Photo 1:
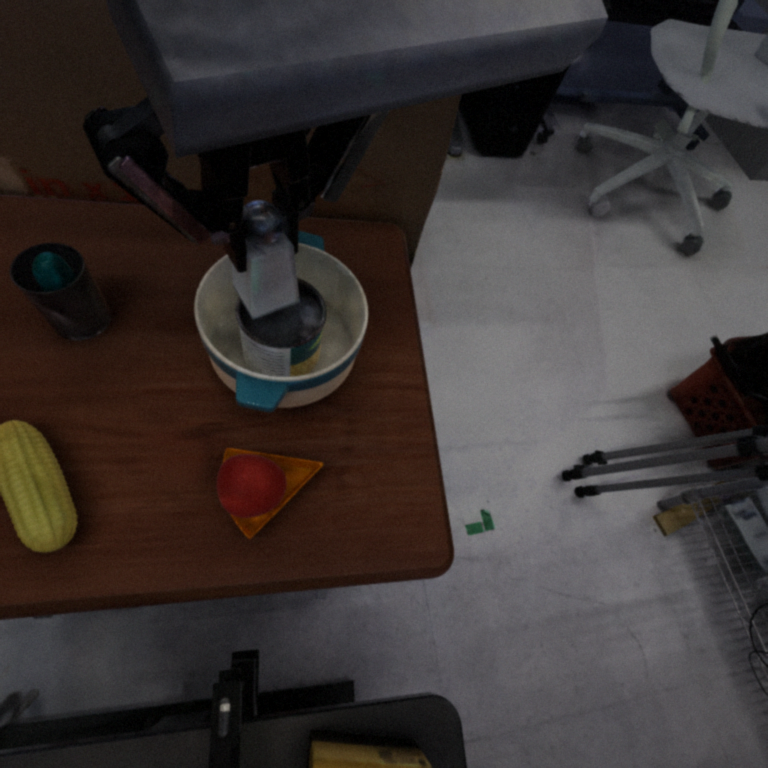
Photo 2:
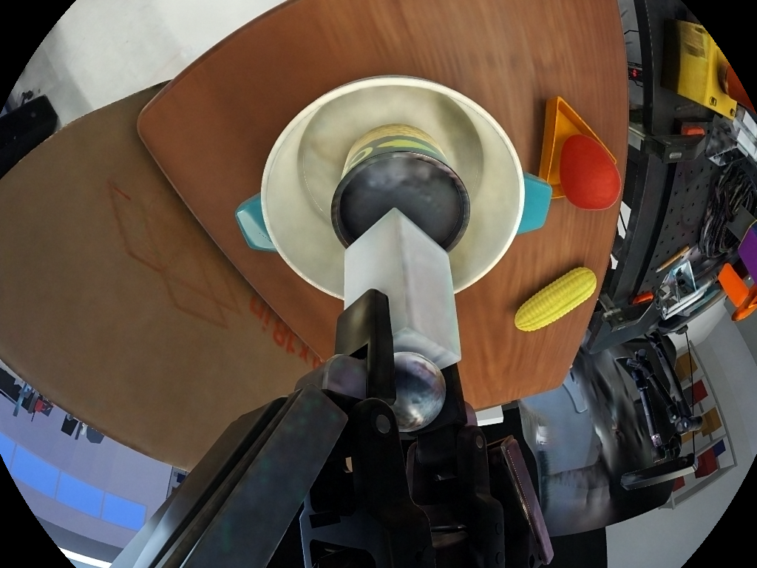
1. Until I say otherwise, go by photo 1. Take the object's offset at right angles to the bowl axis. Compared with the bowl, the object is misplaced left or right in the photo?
Left
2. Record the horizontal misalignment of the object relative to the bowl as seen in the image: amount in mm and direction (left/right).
12.5 mm left
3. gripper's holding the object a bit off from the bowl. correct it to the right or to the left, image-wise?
to the right
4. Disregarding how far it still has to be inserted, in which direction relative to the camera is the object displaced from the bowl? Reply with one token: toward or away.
away
